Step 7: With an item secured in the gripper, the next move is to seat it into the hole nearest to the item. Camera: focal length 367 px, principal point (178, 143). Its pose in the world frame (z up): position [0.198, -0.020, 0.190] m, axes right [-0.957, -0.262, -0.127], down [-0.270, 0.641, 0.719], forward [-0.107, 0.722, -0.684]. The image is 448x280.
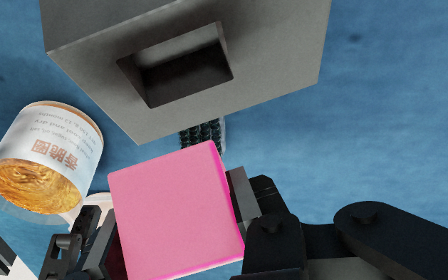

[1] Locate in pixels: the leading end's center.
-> (171, 169)
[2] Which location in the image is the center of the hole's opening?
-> (180, 70)
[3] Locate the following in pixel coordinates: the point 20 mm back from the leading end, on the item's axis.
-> (186, 223)
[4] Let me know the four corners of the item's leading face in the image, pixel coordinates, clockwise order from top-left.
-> (105, 173), (212, 137), (224, 165), (140, 192)
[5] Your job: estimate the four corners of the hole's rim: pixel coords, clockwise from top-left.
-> (114, 60), (220, 19), (234, 79), (150, 109)
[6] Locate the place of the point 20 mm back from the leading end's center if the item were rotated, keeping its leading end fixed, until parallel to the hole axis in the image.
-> (185, 222)
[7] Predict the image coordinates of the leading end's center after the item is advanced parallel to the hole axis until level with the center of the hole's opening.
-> (148, 80)
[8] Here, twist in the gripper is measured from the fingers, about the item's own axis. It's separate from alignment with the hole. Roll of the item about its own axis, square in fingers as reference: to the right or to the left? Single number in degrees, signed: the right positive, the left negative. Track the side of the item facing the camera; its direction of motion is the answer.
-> 1
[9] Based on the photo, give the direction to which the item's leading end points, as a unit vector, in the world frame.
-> [0.45, -0.26, -0.85]
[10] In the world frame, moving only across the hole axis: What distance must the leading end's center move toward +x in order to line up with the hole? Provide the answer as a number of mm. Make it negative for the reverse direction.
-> -11
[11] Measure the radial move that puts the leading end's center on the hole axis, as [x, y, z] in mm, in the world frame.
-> [-11.1, -6.3, -3.9]
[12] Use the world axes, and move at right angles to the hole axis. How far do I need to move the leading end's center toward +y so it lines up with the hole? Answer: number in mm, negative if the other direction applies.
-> -6
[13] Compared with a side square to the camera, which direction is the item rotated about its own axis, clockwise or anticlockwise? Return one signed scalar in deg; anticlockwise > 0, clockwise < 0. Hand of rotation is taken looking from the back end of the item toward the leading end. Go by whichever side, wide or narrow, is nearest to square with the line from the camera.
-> 10
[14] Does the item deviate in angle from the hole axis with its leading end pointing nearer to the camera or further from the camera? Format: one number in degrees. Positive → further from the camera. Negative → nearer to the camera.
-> -4
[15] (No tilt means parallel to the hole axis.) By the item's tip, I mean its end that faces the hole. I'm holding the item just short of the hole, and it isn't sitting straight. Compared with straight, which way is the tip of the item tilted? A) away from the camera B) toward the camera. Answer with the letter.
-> B
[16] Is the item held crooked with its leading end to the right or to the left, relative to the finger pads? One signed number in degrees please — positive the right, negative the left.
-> 0
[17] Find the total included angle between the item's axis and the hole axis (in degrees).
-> 4°
